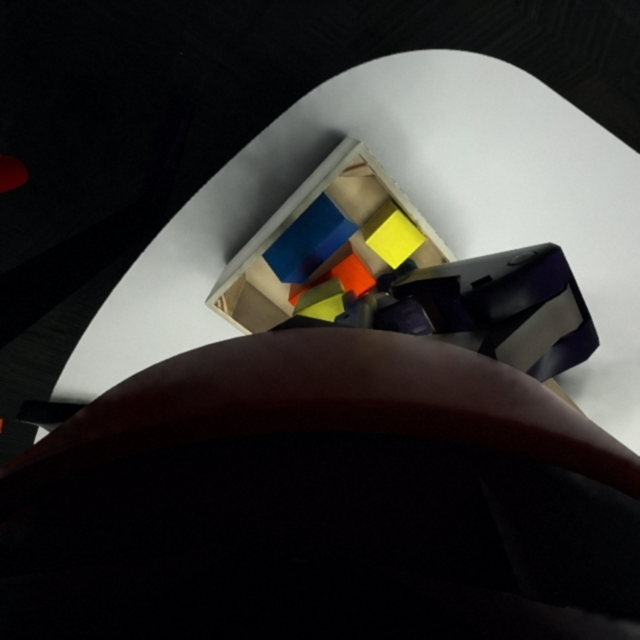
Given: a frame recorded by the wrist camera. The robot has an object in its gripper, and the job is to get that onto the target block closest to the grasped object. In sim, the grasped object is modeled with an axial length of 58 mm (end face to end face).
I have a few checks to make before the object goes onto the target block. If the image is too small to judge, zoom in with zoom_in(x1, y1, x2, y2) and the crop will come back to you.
zoom_in(250, 210, 410, 370)
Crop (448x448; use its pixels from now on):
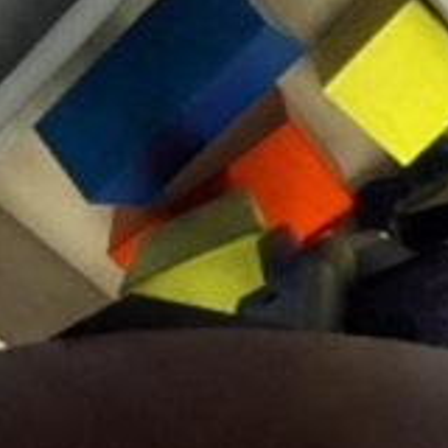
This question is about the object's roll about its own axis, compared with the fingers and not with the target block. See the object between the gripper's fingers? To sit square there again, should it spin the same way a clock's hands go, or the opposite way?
It should spin the opposite way to a clock's hands, by 5°.
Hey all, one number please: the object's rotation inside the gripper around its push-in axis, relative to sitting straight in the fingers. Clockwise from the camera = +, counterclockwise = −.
5°
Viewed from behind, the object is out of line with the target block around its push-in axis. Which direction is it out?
Clockwise
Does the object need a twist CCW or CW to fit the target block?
It needs a 13° twist CCW.
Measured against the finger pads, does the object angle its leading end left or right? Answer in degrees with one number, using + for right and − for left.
-1
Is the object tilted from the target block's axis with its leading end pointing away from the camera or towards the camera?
away
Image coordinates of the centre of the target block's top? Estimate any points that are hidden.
[228, 229]
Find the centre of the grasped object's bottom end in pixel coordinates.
[217, 263]
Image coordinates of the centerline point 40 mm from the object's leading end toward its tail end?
[219, 304]
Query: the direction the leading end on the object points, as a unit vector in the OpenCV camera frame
[0.01, -0.24, 0.97]
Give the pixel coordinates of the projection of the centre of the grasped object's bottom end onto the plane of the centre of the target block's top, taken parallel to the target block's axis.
[215, 230]
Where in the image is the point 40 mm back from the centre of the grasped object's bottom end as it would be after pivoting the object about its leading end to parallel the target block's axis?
[224, 357]
